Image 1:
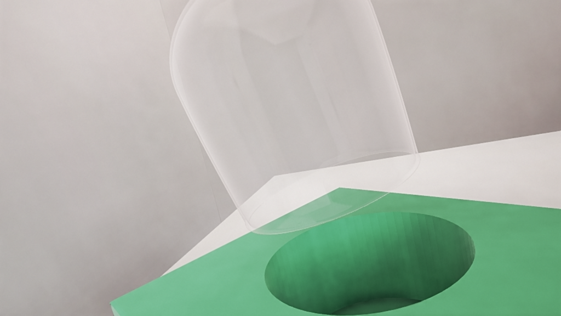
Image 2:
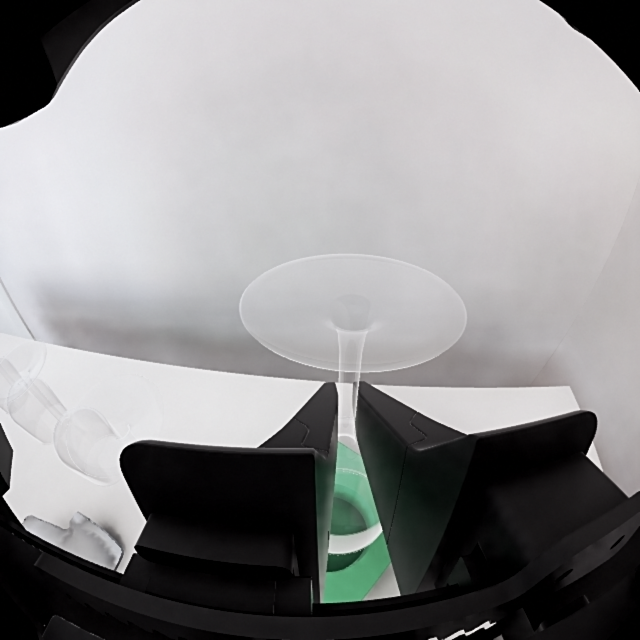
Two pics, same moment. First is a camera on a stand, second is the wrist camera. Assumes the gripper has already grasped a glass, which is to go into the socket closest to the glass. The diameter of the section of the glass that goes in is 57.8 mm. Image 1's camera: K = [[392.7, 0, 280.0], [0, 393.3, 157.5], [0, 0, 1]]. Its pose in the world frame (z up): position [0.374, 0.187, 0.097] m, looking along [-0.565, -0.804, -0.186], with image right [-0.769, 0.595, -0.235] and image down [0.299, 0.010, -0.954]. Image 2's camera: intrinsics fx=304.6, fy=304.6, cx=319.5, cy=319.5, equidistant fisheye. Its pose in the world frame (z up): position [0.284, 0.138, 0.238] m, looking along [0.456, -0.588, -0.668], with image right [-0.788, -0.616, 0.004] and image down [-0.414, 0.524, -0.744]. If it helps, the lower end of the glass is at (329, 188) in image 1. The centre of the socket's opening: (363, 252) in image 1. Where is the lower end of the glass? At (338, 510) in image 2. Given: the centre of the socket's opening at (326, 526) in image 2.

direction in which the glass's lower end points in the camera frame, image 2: [0.00, 0.84, 0.54]
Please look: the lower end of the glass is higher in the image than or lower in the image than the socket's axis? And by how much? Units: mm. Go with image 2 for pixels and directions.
higher, 6.5 mm
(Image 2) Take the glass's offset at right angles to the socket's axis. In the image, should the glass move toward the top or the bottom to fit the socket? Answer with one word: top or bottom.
bottom
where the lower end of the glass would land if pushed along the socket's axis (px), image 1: (342, 245)
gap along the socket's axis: 18.5 mm
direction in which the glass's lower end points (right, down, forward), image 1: [0.39, 0.91, 0.14]
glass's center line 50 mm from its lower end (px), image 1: (263, 28)
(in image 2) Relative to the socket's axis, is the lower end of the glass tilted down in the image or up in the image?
down
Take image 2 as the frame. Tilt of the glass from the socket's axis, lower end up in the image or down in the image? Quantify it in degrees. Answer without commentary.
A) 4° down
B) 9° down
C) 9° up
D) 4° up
B
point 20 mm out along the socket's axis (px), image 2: (327, 520)
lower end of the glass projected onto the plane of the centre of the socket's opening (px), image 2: (336, 516)
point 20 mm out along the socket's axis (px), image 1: (348, 186)
